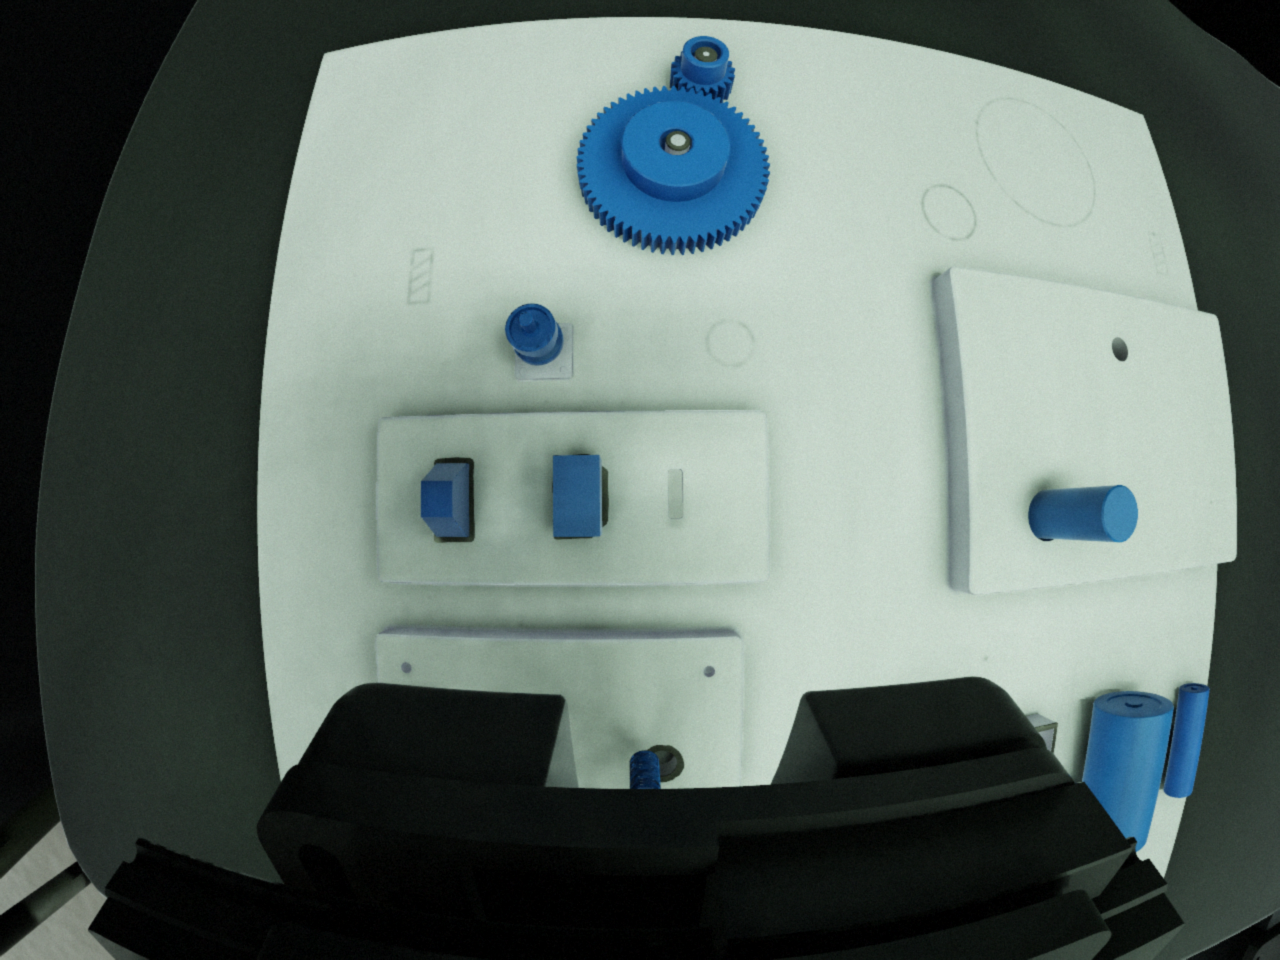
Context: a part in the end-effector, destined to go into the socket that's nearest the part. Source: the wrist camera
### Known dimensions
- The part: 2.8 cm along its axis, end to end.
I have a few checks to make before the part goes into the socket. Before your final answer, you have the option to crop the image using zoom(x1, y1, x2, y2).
zoom(580, 690, 710, 820)
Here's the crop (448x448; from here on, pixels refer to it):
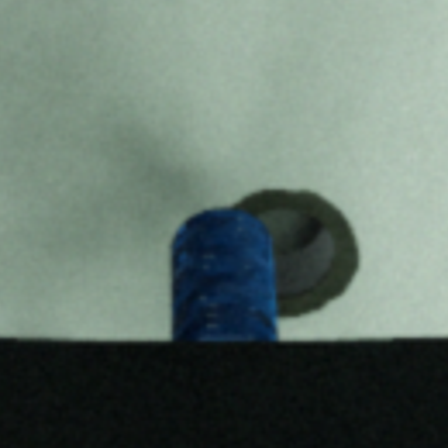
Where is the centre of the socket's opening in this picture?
(283, 254)
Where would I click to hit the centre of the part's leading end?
(221, 243)
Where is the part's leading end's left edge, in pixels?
(170, 246)
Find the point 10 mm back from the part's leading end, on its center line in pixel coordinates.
(222, 316)
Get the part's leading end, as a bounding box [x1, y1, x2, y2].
[170, 203, 272, 282]
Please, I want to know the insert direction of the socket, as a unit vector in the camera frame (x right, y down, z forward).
[-0.01, 0.05, 1.00]
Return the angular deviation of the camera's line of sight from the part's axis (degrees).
36 degrees
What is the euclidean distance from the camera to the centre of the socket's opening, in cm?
19.0 cm
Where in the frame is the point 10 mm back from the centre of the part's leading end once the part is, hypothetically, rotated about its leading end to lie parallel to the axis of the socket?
(224, 292)
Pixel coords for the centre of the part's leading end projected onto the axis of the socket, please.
(288, 295)
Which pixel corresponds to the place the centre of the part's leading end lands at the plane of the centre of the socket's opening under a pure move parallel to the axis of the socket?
(219, 204)
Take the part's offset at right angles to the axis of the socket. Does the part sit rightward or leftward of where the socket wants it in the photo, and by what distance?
Leftward, 5.1 mm
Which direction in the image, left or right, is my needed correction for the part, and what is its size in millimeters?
Right, 5.1 mm
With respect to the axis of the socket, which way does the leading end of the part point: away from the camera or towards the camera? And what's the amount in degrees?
towards, 13 degrees
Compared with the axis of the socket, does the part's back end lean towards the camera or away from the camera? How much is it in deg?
away, 13 degrees
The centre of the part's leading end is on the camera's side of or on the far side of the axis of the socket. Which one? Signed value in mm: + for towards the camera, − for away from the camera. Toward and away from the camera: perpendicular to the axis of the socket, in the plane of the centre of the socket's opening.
+5.4
